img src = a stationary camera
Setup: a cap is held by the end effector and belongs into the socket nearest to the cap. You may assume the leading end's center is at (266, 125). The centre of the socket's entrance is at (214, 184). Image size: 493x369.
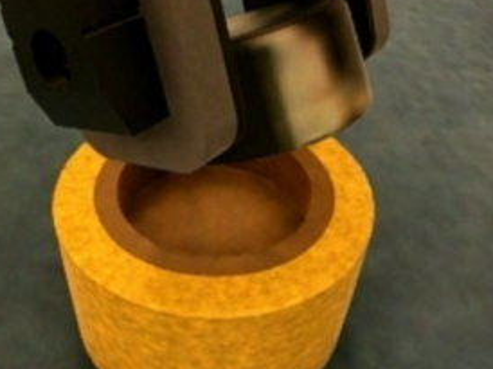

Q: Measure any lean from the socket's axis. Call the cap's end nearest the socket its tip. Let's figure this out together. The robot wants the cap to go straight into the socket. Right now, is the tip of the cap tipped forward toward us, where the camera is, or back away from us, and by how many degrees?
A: Forward toward us, 17.6 degrees.
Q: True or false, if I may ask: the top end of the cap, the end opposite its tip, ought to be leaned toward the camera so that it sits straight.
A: True
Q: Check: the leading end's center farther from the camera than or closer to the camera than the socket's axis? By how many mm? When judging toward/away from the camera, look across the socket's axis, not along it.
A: closer, 5.5 mm
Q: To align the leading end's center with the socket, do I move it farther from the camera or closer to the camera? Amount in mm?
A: farther, 5.5 mm
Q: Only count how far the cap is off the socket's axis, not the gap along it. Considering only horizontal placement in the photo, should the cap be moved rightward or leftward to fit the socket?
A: It should be moved leftward.
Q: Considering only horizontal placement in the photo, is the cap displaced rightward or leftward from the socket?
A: It's displaced rightward.
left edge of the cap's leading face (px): (163, 156)
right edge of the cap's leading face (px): (371, 93)
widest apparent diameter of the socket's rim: 196 px
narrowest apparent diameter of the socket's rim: 128 px
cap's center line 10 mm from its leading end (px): (243, 56)
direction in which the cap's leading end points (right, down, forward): [0.35, 0.89, 0.30]
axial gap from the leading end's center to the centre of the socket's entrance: 15.6 mm
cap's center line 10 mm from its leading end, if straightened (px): (271, 60)
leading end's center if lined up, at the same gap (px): (215, 101)
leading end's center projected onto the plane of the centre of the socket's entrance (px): (258, 209)
